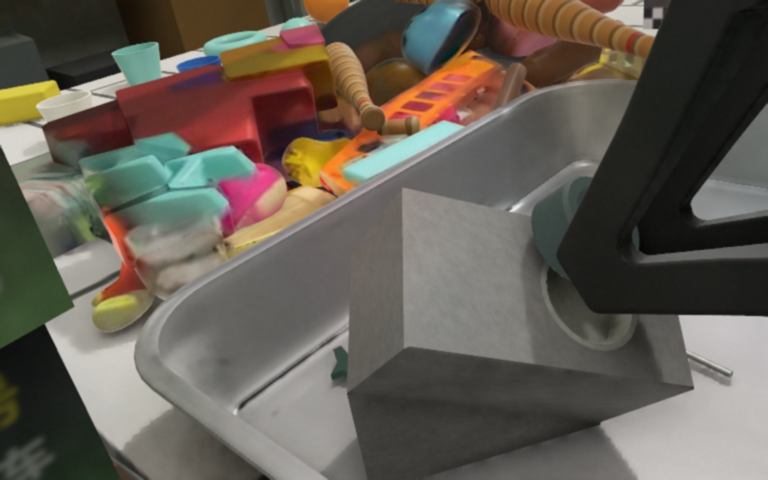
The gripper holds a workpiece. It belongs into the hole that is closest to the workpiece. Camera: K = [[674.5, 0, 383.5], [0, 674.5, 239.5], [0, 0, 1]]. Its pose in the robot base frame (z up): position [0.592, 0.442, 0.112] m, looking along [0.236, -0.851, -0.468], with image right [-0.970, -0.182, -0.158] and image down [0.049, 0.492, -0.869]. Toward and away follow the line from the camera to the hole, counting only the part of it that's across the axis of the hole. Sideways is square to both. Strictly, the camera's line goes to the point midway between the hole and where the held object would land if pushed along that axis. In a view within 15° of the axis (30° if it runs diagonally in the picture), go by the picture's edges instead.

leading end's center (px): x=566, y=241
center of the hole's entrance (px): x=590, y=295
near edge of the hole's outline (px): x=559, y=317
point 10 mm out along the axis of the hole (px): x=620, y=276
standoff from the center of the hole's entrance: 2.7 mm
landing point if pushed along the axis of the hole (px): x=559, y=246

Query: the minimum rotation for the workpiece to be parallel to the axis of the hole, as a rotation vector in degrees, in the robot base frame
[-2, 6, -5]

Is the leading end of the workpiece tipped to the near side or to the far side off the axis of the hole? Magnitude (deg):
8° to the near side

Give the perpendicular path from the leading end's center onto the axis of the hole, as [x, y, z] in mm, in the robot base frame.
[-5.9, 6.6, -8.6]

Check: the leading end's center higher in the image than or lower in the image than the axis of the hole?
higher
